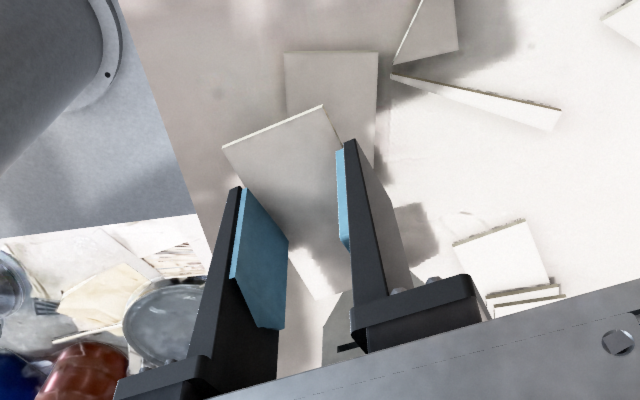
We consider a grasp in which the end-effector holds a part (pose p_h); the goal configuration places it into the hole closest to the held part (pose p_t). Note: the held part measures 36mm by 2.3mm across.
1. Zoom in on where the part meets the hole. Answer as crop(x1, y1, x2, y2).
crop(180, 10, 550, 380)
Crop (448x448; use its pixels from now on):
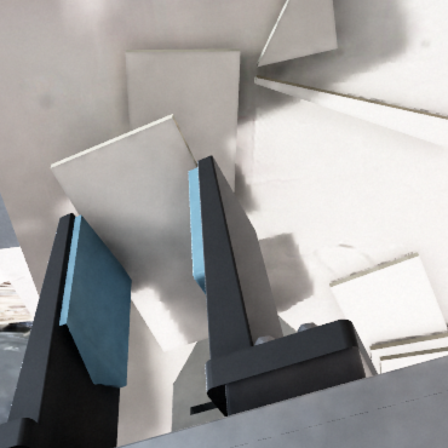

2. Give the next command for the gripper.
Move the part 3 mm to the left and 4 mm toward the viewer. Then push it straight in.

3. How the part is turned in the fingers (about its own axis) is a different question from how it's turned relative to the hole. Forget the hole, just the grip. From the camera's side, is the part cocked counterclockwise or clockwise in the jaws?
counterclockwise

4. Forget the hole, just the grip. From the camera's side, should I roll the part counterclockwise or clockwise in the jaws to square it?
clockwise
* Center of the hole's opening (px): (242, 397)
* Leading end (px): (216, 333)
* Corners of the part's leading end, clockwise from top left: (164, 347), (270, 313), (270, 318), (164, 352)
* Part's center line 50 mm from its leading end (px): (146, 207)
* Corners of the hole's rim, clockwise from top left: (190, 407), (296, 378), (297, 386), (190, 415)
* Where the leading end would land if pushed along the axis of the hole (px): (244, 384)
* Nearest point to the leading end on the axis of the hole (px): (213, 345)
